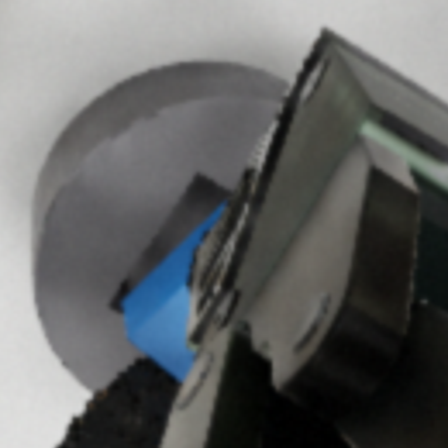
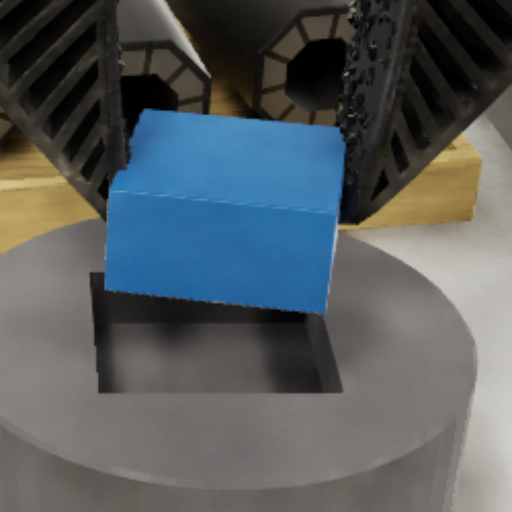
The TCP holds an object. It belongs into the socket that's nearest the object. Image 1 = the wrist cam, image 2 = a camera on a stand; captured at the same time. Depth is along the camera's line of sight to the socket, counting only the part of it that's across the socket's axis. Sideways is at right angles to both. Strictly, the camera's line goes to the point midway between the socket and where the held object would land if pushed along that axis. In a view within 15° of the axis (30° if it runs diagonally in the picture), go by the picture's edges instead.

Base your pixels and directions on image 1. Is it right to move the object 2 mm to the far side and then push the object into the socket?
Not yet. Tilt the object's back end 3 deg to the far side, pivoting on its leading end. Turn it 12 deg counterclockwise, as seen from its back end. Then make that move, and guide it straight in.

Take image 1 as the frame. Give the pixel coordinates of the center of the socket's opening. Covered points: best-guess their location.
(220, 277)

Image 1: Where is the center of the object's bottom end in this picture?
(230, 295)

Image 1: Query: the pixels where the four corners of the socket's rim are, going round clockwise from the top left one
(197, 172), (331, 248), (240, 370), (107, 306)

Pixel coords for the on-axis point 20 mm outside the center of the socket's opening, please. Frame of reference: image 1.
(245, 341)

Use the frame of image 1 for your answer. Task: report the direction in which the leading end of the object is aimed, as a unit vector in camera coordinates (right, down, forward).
[-0.10, -0.43, 0.90]

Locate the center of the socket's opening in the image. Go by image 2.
(210, 329)

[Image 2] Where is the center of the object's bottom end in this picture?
(226, 256)

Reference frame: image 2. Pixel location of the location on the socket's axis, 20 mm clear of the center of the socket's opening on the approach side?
(221, 172)

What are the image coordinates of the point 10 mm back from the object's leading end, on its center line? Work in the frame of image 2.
(232, 173)

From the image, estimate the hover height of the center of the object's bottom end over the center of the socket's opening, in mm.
9

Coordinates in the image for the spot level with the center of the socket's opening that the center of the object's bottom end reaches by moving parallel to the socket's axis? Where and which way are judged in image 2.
(220, 325)

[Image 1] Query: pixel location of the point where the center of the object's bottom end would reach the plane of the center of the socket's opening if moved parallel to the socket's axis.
(219, 268)

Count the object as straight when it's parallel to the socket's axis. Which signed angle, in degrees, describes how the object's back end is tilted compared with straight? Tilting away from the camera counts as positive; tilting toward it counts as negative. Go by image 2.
+3°

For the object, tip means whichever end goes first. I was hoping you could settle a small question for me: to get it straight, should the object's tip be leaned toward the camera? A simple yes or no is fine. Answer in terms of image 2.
No
